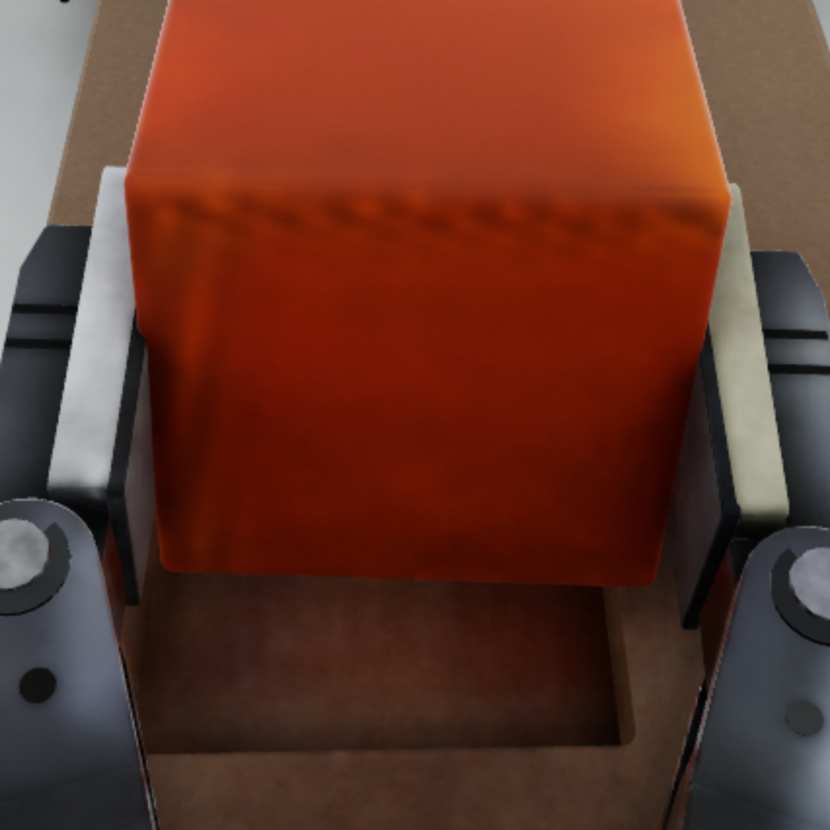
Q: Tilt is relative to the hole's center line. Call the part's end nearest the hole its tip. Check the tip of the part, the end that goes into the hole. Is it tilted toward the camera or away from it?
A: Toward the camera
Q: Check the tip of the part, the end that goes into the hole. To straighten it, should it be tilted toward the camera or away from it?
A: Away from it
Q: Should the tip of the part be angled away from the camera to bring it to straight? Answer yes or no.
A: yes
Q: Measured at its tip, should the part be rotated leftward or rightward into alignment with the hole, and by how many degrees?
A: Rightward, 5°
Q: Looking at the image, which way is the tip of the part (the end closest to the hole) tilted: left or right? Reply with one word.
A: left
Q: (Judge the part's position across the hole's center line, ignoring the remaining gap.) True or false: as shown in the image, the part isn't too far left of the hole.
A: True
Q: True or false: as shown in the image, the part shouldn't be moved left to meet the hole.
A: False
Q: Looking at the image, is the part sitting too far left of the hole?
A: No
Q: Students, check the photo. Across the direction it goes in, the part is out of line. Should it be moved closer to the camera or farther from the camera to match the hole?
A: Closer
